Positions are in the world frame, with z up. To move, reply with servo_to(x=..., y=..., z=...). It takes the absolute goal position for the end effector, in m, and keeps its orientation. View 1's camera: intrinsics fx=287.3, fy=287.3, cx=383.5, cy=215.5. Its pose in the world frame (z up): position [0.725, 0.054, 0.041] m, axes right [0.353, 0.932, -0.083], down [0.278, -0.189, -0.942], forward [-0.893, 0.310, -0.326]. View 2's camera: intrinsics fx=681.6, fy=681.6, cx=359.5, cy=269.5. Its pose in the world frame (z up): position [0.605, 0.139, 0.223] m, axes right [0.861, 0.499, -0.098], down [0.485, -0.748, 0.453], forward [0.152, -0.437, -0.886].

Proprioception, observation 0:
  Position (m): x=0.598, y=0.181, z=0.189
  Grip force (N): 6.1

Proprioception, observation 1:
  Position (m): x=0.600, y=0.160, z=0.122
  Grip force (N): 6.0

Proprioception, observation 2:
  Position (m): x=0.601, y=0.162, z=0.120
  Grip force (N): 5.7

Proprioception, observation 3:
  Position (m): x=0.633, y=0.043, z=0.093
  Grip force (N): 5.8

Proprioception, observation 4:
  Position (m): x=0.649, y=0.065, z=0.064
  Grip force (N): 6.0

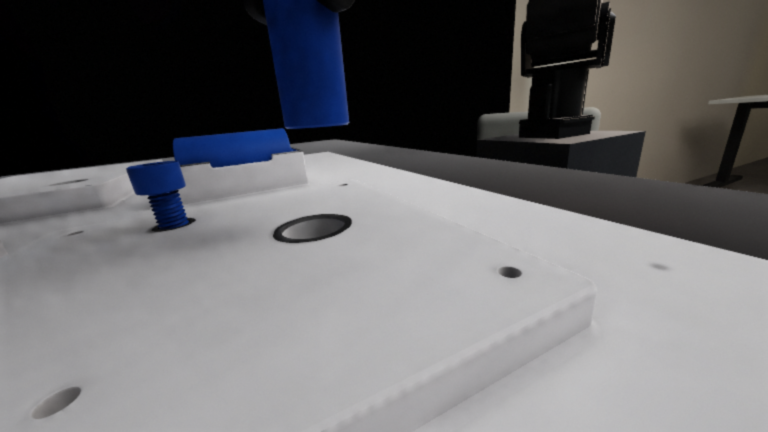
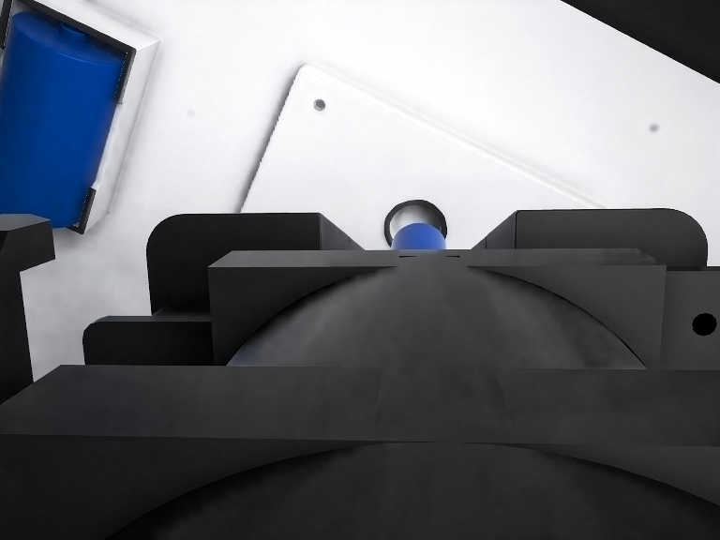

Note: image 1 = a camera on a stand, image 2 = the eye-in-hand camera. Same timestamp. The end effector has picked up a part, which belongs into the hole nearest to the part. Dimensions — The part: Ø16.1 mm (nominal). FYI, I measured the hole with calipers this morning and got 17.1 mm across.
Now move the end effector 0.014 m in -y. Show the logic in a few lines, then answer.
Now at x=0.649, y=0.065, z=0.064
Move by x=0.000, y=-0.014, z=0.000
x: 0.649 + 0.000 = 0.649
y: 0.065 - 0.014 = 0.051
z: 0.064 + 0.000 = 0.064
=> servo_to(x=0.649, y=0.051, z=0.064)
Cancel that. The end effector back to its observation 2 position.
servo_to(x=0.601, y=0.162, z=0.120)
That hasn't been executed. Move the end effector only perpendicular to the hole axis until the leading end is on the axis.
servo_to(x=0.650, y=0.060, z=0.064)
